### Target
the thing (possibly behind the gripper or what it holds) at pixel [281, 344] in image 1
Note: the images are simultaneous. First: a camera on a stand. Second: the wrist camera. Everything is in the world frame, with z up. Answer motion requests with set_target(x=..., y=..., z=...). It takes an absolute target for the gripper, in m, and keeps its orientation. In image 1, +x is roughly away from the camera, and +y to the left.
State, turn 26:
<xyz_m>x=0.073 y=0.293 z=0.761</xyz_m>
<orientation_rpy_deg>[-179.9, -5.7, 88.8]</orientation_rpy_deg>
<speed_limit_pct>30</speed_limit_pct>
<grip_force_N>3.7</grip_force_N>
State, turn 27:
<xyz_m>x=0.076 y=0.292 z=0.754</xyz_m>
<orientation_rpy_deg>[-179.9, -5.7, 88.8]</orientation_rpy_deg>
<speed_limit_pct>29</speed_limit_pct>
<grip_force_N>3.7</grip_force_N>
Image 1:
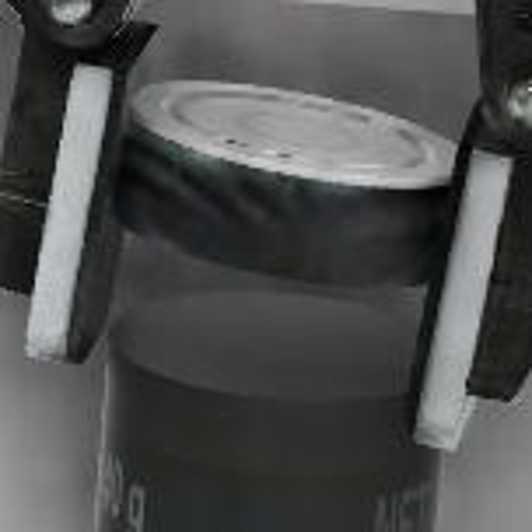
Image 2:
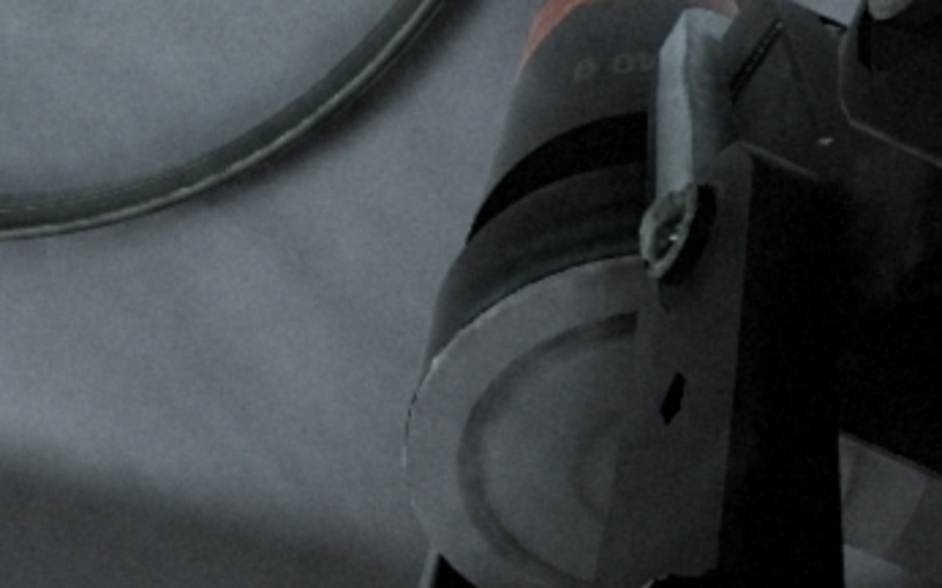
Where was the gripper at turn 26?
x=0.073 y=0.293 z=0.761

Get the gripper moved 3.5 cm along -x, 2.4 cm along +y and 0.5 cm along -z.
set_target(x=0.041, y=0.316, z=0.749)
